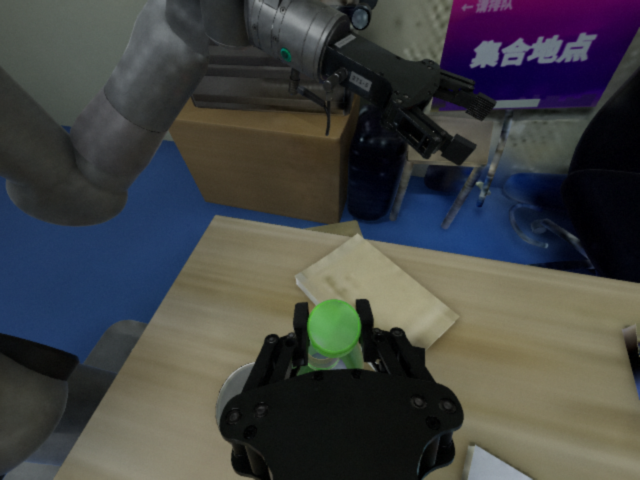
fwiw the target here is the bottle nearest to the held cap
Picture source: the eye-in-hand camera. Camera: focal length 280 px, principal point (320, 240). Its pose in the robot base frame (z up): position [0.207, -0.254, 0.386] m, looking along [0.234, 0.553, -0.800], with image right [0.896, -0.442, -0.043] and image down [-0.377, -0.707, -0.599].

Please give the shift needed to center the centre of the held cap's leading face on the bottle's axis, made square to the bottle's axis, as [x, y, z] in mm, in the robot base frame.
[-7.9, 1.4, 0.0]
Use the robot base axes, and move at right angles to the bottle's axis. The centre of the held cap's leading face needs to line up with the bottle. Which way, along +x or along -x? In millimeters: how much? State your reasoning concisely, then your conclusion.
Move right ≈ -7.8 mm, along [0.92, -0.40, 0.00]
Move to the far side ≈ -1.9 mm, along [0.40, 0.92, 0.00]
x: -7.8 × 0.92 + -1.9 × 0.4 = -7.9 mm
Final answer: -x, 7.9 mm
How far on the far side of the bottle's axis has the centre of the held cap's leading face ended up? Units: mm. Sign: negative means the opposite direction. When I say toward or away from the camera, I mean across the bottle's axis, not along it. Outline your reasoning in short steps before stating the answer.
Bottom at (333, 330), bottle at (321, 340)
Gap along the axis ≈ 11.2 mm
Pushed straight on, it lands at (333, 336)
Its miss has a component of 3.0 px to the far side
Scale that way ≈ 1.62 px/mm
Offset = 3.0 / 1.62 = 1.9 mm
Final answer: 1.9
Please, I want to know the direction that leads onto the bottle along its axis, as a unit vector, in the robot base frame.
[0.00, 0.00, -1.00]
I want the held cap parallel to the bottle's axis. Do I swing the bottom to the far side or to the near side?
Near side
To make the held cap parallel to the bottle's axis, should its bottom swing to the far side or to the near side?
Near side
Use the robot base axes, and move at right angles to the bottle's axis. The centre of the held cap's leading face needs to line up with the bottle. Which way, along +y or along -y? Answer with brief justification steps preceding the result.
Move right ≈ -7.8 mm, along [0.92, -0.40, 0.00]
Move to the far side ≈ -1.9 mm, along [0.40, 0.92, 0.00]
y: -7.8 × -0.4 + -1.9 × 0.92 = 1.4 mm
Final answer: +y
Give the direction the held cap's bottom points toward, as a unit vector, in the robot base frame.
[0.07, 0.13, -0.99]
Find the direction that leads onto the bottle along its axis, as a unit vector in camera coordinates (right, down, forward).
[0.04, 0.60, 0.80]
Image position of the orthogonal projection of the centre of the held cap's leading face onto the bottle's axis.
(320, 334)
